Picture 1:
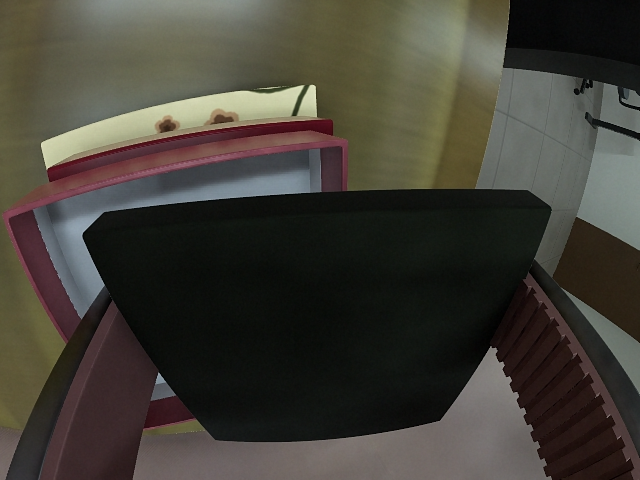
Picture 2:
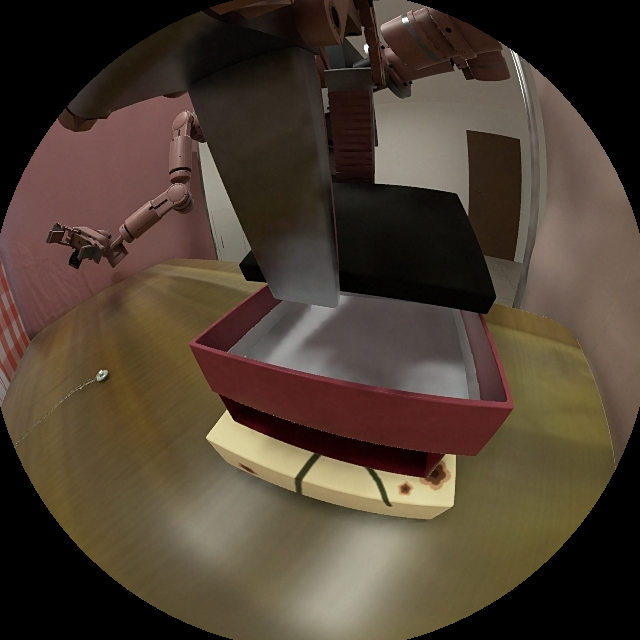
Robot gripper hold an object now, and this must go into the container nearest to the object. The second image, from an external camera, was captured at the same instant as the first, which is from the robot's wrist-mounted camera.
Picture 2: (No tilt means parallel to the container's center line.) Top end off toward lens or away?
toward
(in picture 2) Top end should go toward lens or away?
away
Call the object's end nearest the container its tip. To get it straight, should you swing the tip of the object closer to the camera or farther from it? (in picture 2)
closer
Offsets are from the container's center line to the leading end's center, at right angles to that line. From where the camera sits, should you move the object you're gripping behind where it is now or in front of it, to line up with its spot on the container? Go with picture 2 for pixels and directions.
In front
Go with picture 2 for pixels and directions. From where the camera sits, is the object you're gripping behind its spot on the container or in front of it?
Behind
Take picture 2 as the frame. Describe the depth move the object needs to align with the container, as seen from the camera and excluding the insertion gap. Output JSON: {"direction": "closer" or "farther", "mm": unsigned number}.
{"direction": "closer", "mm": 25}
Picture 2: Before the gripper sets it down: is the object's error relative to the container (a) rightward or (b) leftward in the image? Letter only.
a
